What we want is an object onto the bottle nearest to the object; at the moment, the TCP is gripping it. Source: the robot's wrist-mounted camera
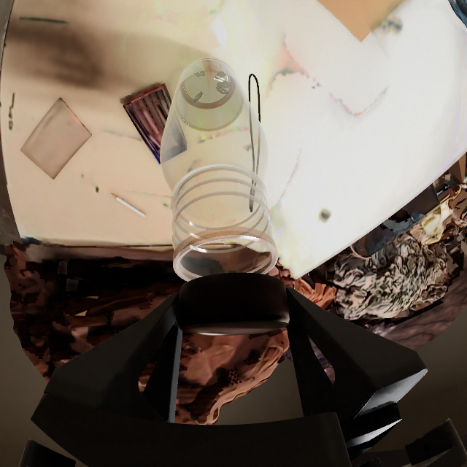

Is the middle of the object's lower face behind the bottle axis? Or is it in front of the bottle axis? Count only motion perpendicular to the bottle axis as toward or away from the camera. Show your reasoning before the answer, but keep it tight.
Leading end at (232, 291), bottle at (226, 267)
Gap along the axis ≈ 3.6 mm
Pushed straight on, it lands at (231, 285)
Its miss has a component of 18.4 px away from the viewer
Scale that way ≈ 0.87 px/mm
Offset = 18.4 / 0.87 = 21.1 mm
Answer: Behind

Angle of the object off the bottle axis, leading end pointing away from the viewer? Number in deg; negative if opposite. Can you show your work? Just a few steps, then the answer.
If it were straight, the object would be seen about 69° from end-on
It's seen about 73° from end-on
Its back end leans 73 - 69 = 4° away from the viewer, so its leading end points toward the viewer
Answer: -4

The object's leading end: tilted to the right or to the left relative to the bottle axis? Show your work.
Leading end at (232, 291)
20 mm back along its center line: (234, 329)
If it were straight, that would be at (237, 329)
The difference has a component of 3.1 px to the left
At about 2.07 px/mm, that's 3.1 / 2.07 = 1.5 mm
Its back end leans asin(1.5 / 20) = 4° that way, so its leading end points to the right
Answer: Right

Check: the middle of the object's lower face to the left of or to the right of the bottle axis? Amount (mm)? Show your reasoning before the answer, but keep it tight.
Leading end at (232, 291), bottle at (226, 267)
Gap along the axis ≈ 3.6 mm
Pushed straight on, it lands at (231, 285)
Its miss has a component of 3.4 px to the right
Scale that way ≈ 2.09 px/mm
Offset = 3.4 / 2.09 = 1.6 mm
Answer: 1.6 mm right
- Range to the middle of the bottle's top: 10.0 cm
